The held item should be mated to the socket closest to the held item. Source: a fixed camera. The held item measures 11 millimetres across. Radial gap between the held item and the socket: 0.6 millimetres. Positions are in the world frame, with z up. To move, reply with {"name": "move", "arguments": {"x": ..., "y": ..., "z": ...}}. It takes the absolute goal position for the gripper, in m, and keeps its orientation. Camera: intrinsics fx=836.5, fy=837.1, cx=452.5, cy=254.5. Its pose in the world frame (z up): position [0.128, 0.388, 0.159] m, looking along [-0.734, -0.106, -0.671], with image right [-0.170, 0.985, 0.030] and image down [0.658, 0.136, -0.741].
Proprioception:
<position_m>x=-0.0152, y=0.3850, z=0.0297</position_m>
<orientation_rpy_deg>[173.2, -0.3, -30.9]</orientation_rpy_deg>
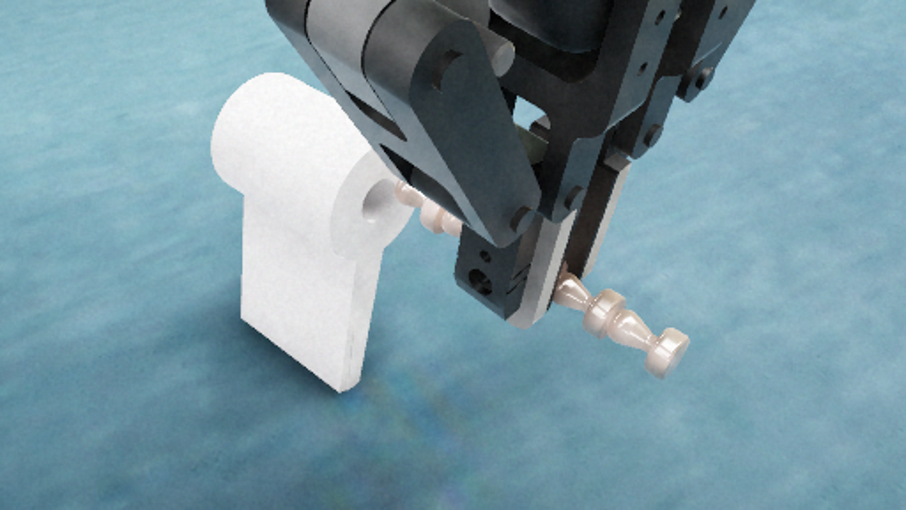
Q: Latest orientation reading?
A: [173.2, -0.3, -30.9]

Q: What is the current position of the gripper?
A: x=-0.0152, y=0.3850, z=0.0297

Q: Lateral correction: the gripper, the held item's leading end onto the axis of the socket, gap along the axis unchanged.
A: {"name": "move", "arguments": {"x": -0.0096, "y": 0.3817, "z": 0.0279}}
